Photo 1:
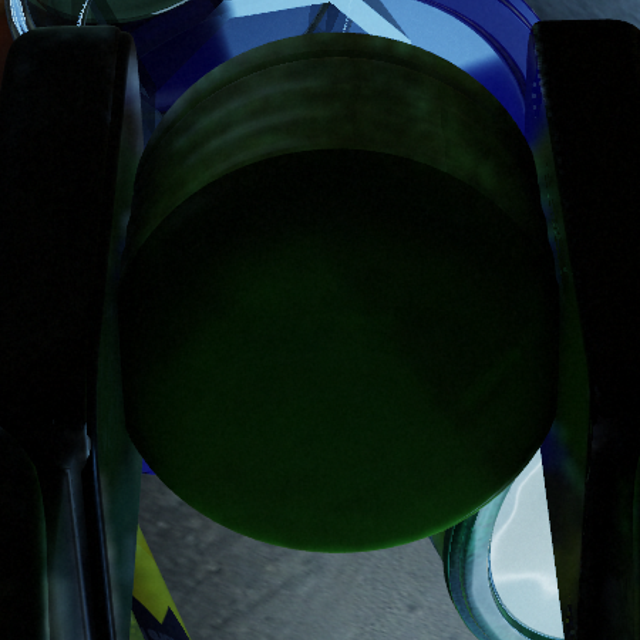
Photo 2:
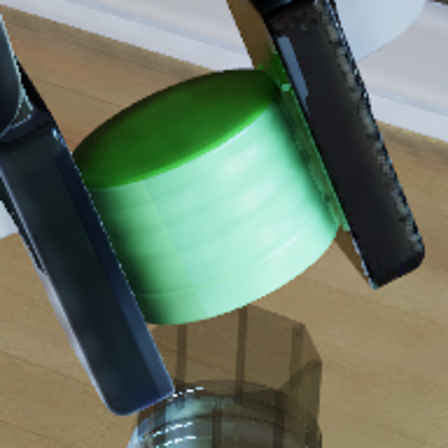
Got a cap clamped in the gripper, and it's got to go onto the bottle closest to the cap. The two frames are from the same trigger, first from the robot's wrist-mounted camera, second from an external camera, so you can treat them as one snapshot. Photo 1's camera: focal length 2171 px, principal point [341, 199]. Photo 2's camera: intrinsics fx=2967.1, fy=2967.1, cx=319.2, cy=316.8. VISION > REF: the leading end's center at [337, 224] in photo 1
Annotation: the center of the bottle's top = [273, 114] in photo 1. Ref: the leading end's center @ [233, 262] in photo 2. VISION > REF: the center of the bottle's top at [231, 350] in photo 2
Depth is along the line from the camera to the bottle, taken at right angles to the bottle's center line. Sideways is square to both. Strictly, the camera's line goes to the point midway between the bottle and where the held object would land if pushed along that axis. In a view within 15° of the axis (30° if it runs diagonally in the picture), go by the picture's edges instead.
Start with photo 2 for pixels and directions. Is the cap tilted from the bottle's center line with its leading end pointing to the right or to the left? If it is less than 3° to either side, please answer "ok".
Right
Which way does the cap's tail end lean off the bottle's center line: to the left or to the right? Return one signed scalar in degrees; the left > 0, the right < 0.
25.9
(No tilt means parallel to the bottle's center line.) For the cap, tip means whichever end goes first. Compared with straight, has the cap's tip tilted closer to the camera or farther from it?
Closer to the camera.
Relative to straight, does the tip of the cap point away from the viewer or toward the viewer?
toward
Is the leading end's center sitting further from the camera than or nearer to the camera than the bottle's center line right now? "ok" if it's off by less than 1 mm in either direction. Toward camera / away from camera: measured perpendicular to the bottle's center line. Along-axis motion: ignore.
ok
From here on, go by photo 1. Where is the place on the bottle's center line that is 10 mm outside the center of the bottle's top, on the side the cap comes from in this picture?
[331, 204]
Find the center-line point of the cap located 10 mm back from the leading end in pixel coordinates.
[337, 298]
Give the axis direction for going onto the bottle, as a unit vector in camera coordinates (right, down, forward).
[-0.38, -0.59, 0.71]
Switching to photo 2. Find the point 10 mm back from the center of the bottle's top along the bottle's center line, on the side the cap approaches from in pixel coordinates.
[235, 275]
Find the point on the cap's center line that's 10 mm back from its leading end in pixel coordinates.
[197, 185]
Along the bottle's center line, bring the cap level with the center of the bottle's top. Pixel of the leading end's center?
[228, 351]
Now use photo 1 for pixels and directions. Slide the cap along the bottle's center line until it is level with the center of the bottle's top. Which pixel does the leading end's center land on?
[268, 116]
